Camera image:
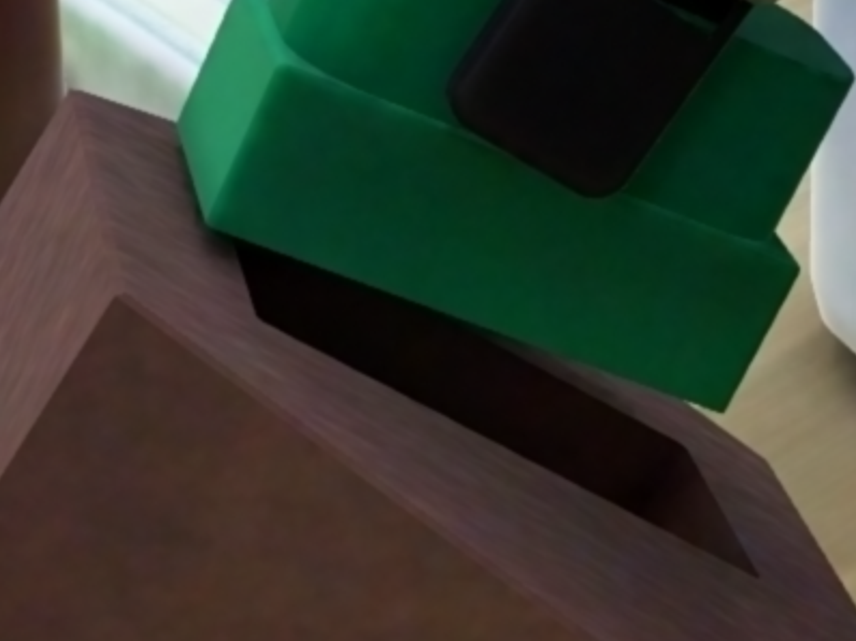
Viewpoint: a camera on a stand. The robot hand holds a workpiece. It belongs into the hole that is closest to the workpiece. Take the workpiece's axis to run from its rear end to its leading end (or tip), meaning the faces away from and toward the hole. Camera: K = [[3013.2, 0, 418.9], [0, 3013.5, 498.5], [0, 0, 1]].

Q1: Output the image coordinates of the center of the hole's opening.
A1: (488, 387)
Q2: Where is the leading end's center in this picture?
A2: (448, 266)
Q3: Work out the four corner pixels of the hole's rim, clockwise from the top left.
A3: (218, 196), (685, 445), (762, 581), (257, 318)
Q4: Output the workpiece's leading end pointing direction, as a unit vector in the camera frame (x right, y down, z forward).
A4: [-0.42, 0.83, 0.36]
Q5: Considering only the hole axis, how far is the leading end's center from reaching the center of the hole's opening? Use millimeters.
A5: 6 mm
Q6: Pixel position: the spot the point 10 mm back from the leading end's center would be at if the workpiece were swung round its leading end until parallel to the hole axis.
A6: (497, 193)
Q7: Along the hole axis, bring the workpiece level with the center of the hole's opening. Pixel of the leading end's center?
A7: (417, 313)
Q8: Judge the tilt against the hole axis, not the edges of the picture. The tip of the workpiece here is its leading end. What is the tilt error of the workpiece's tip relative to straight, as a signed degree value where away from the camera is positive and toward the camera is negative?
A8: +3°
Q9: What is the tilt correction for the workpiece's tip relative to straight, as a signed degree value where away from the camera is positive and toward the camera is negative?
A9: -3°
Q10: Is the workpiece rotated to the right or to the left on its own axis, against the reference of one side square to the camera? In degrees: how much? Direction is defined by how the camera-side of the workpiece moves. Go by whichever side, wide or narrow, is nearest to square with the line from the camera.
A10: right, 20°
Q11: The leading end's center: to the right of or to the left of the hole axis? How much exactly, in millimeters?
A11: left, 11 mm
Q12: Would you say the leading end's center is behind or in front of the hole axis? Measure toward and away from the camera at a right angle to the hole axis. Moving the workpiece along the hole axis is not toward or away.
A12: behind
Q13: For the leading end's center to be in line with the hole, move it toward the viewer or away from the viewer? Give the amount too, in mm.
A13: toward, 9 mm
